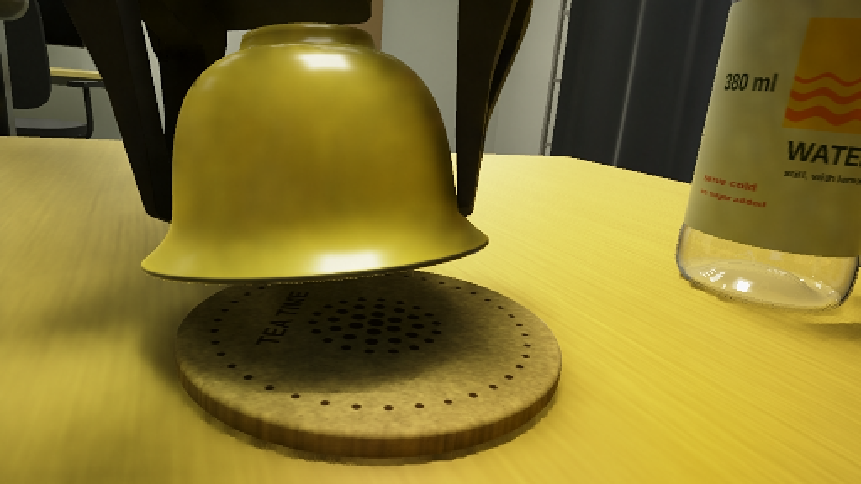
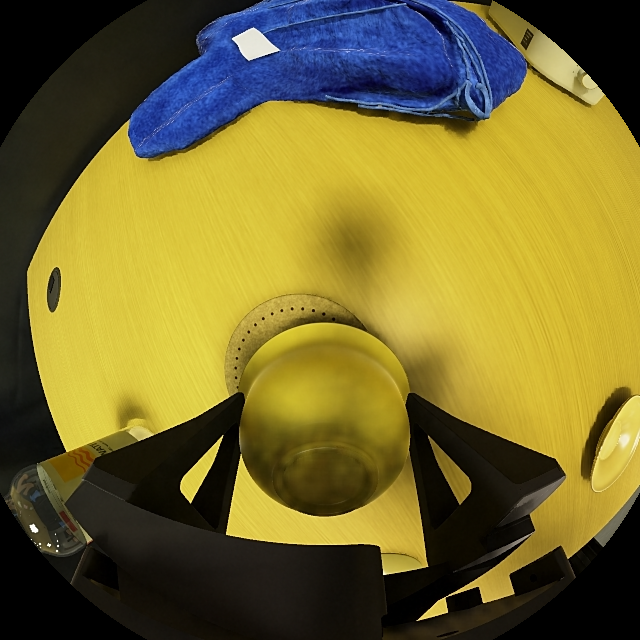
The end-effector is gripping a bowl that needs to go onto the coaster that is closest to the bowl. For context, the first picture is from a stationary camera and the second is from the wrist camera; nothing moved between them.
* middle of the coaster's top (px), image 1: (376, 322)
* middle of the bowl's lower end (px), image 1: (324, 250)
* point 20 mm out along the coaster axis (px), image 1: (381, 249)
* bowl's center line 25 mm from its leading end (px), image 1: (318, 159)
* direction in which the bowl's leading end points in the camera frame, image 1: [0.04, 0.99, 0.15]
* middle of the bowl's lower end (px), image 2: (324, 409)
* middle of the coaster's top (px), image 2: (296, 377)
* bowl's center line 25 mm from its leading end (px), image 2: (324, 435)
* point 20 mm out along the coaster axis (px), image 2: (287, 385)
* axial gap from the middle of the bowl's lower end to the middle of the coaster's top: 13.8 mm
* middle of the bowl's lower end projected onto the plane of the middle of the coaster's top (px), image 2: (327, 401)
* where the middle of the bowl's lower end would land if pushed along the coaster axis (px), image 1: (323, 296)
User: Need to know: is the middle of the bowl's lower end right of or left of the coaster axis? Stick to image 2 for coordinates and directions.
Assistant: right
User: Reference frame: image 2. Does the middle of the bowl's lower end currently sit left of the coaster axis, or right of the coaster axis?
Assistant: right
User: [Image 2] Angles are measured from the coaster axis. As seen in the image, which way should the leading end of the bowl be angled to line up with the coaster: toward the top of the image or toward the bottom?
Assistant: bottom
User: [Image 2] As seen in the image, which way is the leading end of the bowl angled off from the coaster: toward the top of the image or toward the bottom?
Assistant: top
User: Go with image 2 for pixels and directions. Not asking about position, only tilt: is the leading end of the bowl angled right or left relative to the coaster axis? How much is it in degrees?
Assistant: left, 7.7°
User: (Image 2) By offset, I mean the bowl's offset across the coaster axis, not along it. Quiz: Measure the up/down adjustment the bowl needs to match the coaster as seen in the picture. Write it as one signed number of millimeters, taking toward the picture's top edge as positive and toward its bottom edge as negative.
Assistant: +13.6 mm
